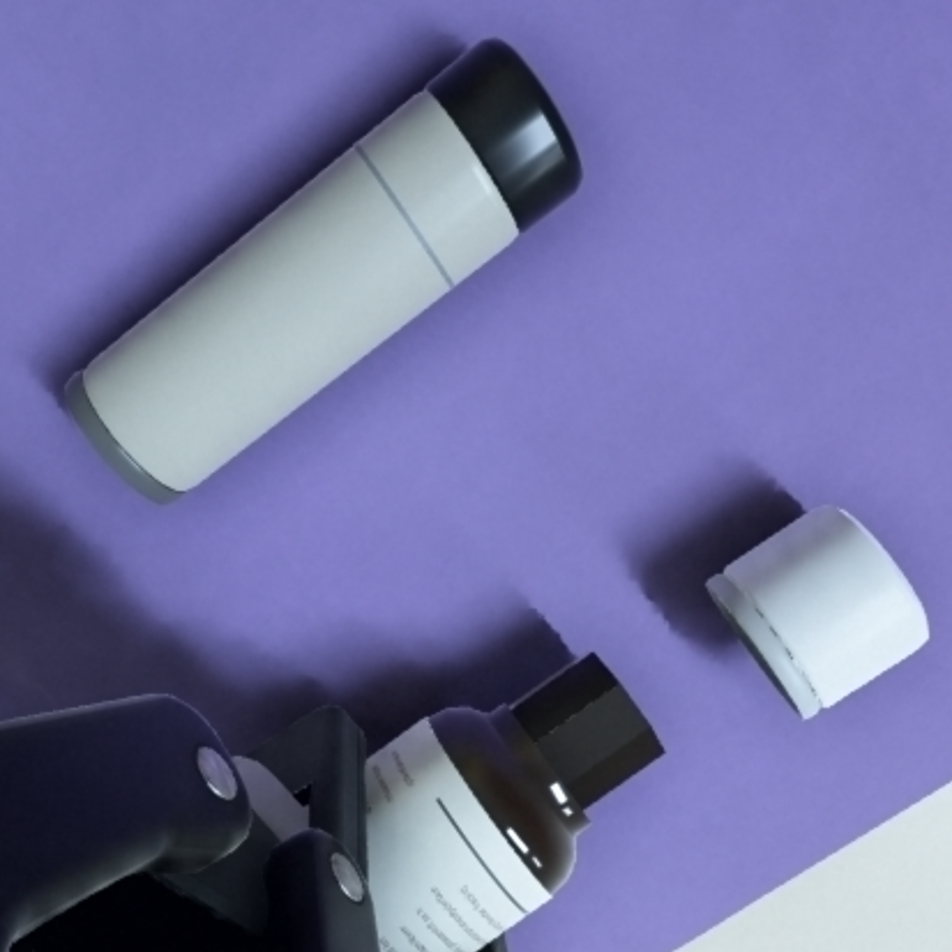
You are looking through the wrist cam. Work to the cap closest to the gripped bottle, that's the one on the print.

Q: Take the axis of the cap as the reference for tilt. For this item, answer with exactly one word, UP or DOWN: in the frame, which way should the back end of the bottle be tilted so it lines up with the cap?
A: UP

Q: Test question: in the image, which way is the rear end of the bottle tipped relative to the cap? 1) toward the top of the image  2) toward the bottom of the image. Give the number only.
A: 2

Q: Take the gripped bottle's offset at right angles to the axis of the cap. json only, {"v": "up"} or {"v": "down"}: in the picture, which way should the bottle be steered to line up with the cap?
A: {"v": "down"}

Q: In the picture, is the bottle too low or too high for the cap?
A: It's too high in the picture.

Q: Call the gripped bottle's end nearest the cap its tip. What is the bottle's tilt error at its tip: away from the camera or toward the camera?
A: The tip is off by 9° away from the camera.

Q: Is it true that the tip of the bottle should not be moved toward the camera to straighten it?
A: No
